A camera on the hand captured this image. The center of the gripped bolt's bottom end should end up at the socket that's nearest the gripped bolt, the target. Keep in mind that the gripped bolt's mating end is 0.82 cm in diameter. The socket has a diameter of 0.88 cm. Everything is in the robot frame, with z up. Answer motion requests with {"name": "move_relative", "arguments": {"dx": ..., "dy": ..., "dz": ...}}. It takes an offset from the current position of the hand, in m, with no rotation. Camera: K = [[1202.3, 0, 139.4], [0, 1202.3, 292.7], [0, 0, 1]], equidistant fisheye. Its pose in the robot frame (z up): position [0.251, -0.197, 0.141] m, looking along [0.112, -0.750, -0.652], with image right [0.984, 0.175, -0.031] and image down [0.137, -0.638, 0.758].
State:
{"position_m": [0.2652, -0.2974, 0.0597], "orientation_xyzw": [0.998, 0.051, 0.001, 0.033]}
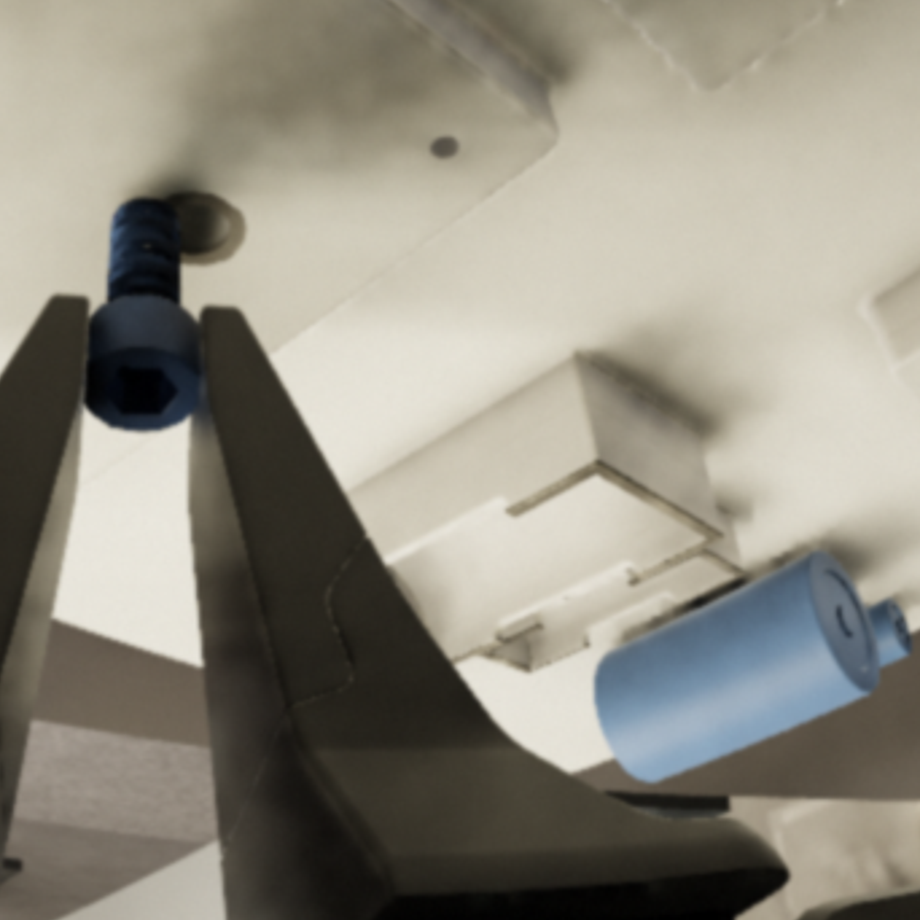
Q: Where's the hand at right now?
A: [0.2652, -0.2974, 0.0597]
